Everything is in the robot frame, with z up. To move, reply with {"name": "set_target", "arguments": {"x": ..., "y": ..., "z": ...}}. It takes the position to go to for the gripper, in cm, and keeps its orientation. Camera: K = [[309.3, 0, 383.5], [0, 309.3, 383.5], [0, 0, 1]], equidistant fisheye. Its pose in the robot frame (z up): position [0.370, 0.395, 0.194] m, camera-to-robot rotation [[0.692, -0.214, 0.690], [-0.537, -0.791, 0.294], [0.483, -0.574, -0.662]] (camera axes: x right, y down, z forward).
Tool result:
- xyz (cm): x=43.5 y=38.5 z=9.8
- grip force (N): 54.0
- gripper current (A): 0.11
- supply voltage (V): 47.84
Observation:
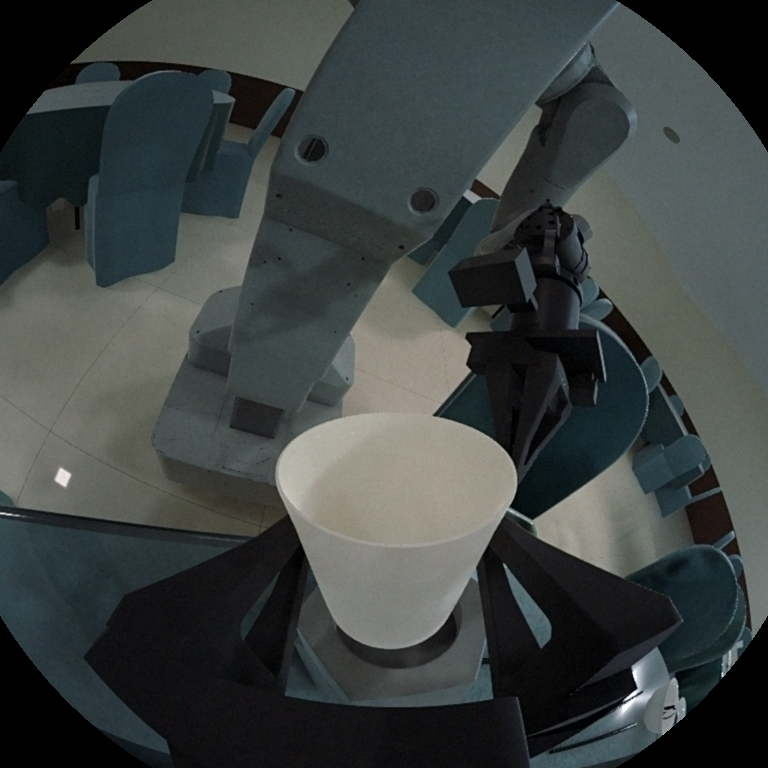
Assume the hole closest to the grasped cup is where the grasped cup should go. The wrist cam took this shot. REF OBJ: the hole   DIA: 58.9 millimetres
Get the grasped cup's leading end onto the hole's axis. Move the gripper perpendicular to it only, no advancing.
{"name": "set_target", "arguments": {"x": 44.0, "y": 38.4, "z": 9.9}}
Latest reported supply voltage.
47.84 V
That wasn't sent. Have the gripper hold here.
{"name": "set_target", "arguments": {"x": 43.5, "y": 38.5, "z": 9.8}}
